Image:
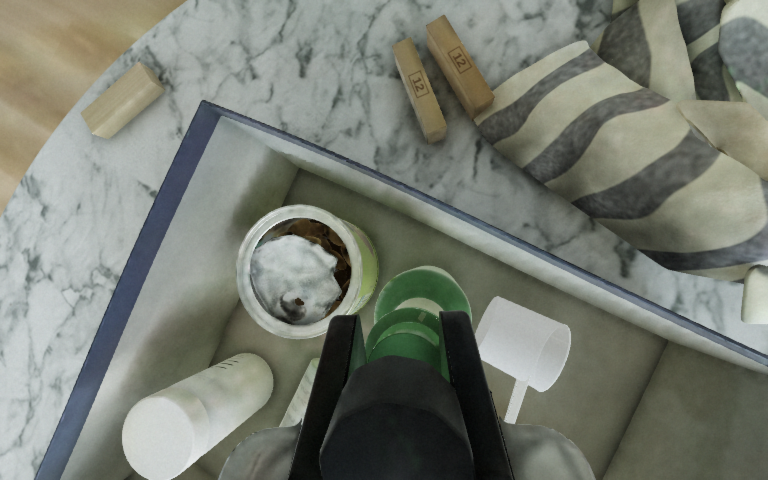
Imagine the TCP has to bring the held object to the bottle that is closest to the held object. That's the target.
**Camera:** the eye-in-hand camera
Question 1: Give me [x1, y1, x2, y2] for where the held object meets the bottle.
[270, 250, 500, 480]
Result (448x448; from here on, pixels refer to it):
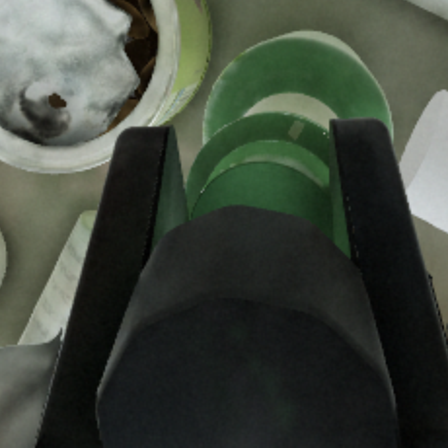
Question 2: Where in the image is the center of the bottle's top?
[263, 240]
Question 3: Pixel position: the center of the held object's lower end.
[251, 316]
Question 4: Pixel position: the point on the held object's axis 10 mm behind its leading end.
[246, 394]
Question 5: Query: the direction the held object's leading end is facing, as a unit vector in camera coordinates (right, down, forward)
[0.08, -0.11, 0.99]
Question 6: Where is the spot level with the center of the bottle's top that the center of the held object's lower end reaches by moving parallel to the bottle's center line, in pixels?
[271, 239]
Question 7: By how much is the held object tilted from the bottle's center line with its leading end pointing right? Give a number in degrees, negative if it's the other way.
-7
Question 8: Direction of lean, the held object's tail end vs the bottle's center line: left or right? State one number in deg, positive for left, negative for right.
-7
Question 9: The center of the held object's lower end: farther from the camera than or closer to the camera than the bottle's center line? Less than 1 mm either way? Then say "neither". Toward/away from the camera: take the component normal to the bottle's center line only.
neither
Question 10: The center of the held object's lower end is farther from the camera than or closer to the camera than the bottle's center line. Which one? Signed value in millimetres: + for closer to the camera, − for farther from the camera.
0.5
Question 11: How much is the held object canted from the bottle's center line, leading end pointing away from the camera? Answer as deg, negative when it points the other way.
-8
